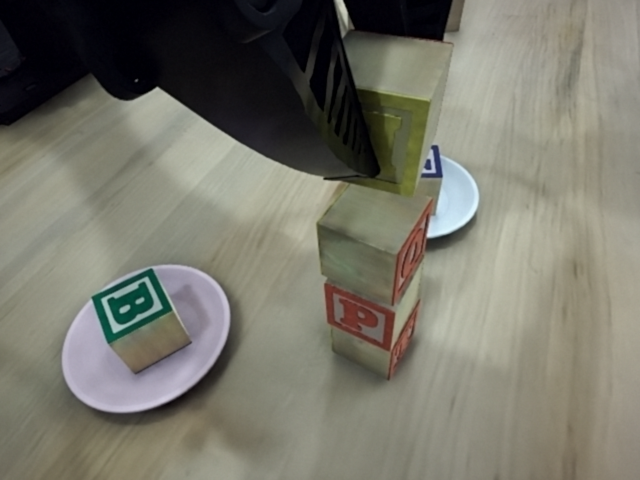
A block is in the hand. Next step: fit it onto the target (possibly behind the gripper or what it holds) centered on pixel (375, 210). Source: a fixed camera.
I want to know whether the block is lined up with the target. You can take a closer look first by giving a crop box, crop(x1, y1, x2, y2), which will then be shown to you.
crop(250, 0, 610, 360)
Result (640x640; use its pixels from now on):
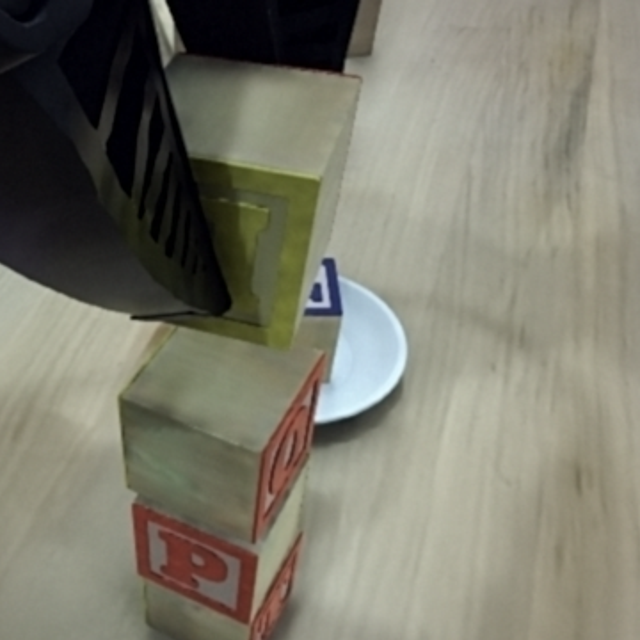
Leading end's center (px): (225, 275)
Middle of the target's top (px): (223, 373)
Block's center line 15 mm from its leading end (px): (232, 195)
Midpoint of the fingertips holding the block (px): (272, 236)
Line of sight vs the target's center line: 45°
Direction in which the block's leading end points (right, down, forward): [0.03, 0.66, 0.75]
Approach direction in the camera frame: [0.06, 0.66, 0.75]
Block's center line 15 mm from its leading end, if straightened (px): (229, 195)
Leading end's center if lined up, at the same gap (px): (228, 276)
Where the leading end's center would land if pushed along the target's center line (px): (220, 372)

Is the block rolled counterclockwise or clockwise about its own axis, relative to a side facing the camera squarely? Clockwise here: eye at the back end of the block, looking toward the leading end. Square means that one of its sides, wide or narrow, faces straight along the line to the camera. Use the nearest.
Clockwise

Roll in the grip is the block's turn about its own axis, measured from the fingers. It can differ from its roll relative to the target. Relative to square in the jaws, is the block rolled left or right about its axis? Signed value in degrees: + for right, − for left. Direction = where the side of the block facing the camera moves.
7

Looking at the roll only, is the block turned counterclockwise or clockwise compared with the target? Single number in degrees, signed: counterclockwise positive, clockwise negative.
10

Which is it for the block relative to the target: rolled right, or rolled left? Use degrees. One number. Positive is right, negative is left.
10

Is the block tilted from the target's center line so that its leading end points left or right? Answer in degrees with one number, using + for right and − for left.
-2
